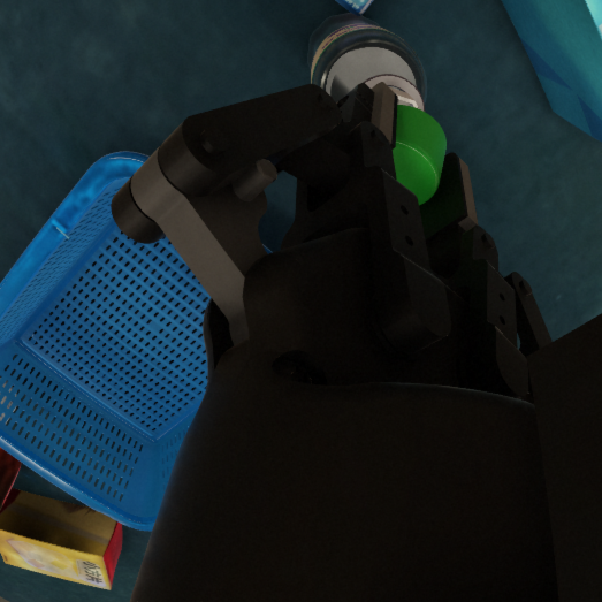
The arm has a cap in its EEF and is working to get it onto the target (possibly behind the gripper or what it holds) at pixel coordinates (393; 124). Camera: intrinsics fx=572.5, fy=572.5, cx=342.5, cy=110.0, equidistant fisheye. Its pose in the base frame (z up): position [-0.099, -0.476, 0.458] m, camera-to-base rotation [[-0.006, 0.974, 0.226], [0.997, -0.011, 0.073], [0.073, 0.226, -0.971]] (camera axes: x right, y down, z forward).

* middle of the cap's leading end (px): (402, 141)
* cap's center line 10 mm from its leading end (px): (397, 159)
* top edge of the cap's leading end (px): (400, 104)
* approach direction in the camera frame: [-0.07, -0.23, 0.97]
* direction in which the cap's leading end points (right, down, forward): [0.26, -0.57, 0.78]
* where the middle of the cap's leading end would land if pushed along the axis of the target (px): (388, 118)
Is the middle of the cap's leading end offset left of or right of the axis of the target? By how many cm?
left, 0.21 cm
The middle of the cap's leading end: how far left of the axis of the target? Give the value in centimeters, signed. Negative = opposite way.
0.21
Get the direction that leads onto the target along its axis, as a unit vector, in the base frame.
[0.00, 0.00, -1.00]
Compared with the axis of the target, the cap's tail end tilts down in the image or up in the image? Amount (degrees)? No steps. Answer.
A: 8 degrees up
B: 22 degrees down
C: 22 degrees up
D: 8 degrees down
B
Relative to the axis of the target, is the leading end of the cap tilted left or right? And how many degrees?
right, 19 degrees
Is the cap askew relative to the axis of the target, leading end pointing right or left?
right
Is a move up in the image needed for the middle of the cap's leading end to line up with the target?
no
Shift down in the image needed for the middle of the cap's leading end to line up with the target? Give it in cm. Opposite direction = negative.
0.24
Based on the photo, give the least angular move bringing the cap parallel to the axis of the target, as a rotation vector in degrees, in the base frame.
[-20, -23, 0]
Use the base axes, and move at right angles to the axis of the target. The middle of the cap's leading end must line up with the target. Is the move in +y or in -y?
+y
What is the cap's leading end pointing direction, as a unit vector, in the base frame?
[-0.38, 0.33, -0.86]
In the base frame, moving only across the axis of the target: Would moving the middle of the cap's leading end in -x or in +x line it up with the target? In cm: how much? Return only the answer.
+x, 0.24 cm
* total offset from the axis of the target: 0.32 cm
